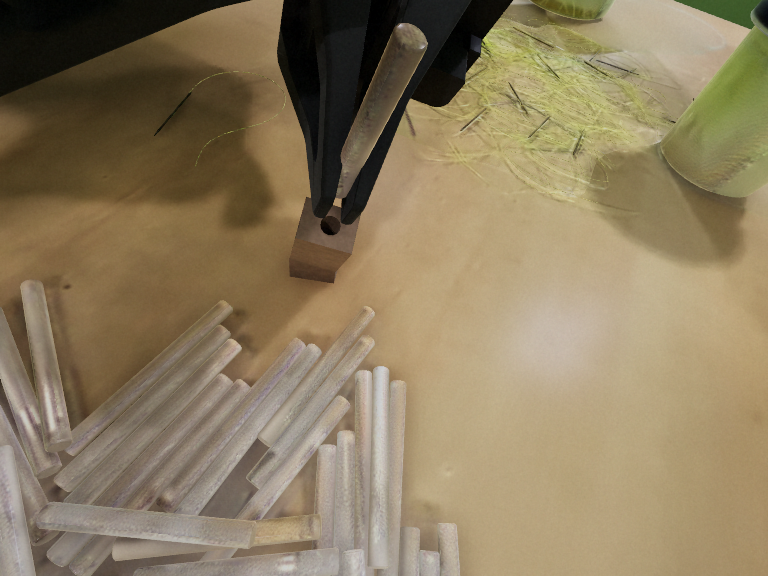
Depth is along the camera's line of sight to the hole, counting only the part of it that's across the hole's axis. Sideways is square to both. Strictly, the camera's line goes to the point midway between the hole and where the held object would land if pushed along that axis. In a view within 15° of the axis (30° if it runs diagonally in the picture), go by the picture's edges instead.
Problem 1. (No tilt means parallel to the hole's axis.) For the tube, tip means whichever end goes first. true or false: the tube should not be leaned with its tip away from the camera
false
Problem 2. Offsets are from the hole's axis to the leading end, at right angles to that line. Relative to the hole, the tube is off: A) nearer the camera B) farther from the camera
B
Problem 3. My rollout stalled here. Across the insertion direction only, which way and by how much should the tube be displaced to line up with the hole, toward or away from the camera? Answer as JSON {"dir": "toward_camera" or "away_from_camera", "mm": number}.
{"dir": "toward_camera", "mm": 1}
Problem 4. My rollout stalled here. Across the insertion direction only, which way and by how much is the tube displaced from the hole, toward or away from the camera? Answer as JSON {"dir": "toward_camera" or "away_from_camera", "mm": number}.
{"dir": "away_from_camera", "mm": 1}
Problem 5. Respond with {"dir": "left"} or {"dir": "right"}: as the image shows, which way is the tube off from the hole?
{"dir": "left"}
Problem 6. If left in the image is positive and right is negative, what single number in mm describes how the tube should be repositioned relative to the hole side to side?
-3 mm
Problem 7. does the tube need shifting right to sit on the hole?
yes
